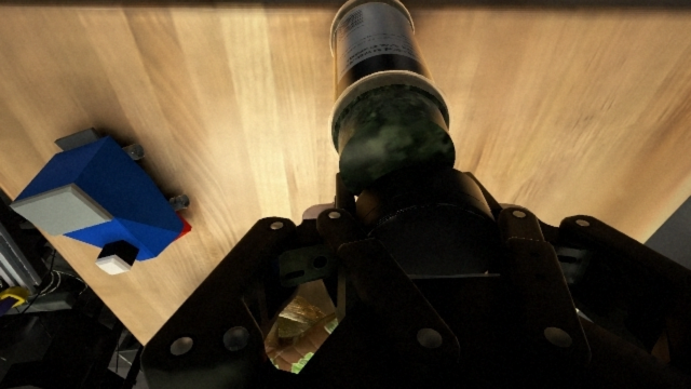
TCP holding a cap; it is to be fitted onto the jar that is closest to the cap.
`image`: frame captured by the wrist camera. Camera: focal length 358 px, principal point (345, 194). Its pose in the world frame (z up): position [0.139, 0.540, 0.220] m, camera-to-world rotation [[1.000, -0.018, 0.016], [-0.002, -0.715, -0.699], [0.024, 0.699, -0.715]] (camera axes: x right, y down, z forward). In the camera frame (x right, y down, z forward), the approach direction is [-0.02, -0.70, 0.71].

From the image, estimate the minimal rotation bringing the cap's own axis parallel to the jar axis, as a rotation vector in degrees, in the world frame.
[4, 1, 0]
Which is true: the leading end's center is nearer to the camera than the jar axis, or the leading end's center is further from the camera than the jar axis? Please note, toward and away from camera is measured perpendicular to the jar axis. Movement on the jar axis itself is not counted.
further
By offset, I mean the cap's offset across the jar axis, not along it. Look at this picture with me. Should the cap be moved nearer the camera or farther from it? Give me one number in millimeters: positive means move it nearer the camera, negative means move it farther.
+20.6 mm
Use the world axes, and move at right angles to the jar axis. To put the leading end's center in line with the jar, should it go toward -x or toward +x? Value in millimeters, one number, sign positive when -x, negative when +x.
8.5
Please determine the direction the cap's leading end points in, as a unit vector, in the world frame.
[0.01, -0.08, -1.00]
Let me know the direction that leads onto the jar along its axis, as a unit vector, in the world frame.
[0.00, 0.00, -1.00]
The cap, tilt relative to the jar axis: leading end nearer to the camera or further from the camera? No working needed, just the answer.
further
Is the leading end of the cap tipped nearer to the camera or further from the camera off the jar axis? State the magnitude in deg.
further, 4.5 deg
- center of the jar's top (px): (396, 165)
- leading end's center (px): (416, 217)
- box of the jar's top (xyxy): [338, 115, 455, 205]
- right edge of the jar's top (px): (455, 152)
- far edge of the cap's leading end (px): (425, 258)
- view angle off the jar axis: 40.8 deg
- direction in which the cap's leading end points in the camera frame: [-0.01, -0.64, 0.77]
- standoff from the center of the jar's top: 7.8 mm
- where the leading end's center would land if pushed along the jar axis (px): (413, 202)
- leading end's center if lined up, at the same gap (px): (399, 180)
